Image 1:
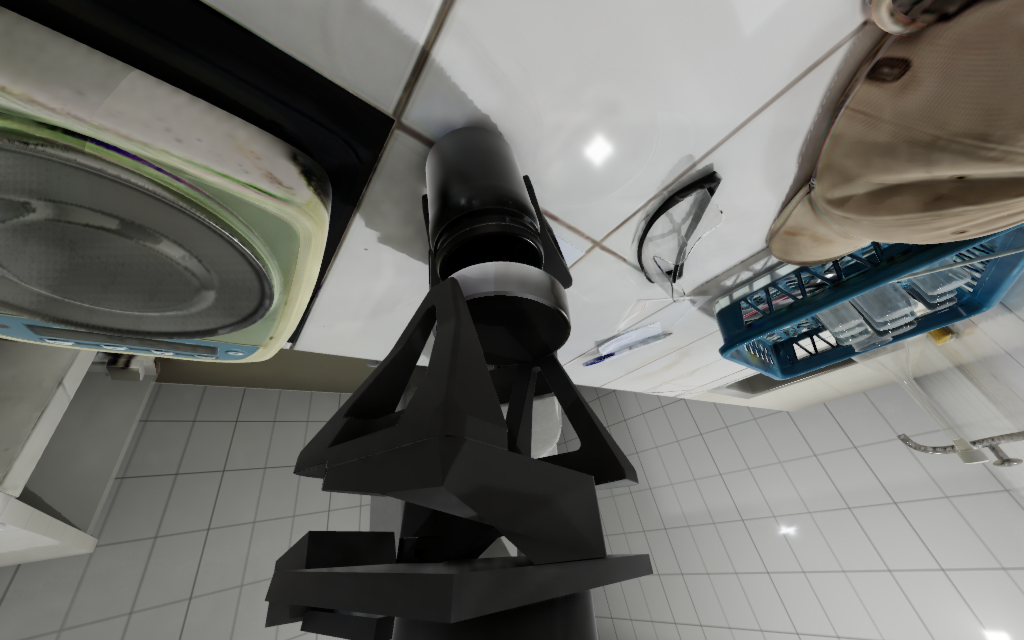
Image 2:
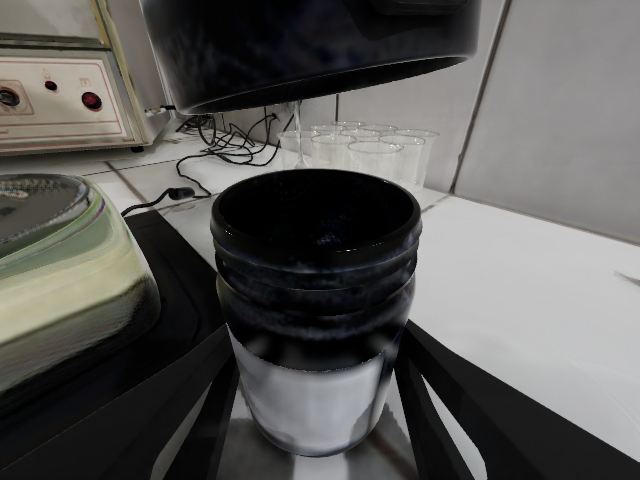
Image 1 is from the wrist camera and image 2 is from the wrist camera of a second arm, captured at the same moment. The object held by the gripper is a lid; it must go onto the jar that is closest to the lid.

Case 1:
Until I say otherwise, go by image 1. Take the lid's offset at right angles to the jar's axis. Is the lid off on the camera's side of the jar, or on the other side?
the camera's side
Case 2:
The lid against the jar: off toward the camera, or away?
toward the camera
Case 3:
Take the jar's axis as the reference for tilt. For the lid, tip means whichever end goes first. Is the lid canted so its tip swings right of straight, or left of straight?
Right
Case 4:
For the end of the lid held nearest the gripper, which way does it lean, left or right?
left
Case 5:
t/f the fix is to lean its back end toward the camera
false
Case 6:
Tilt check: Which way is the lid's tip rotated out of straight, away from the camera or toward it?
The tip is rotated 5° away from the camera.
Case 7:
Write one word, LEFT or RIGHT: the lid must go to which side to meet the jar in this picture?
LEFT
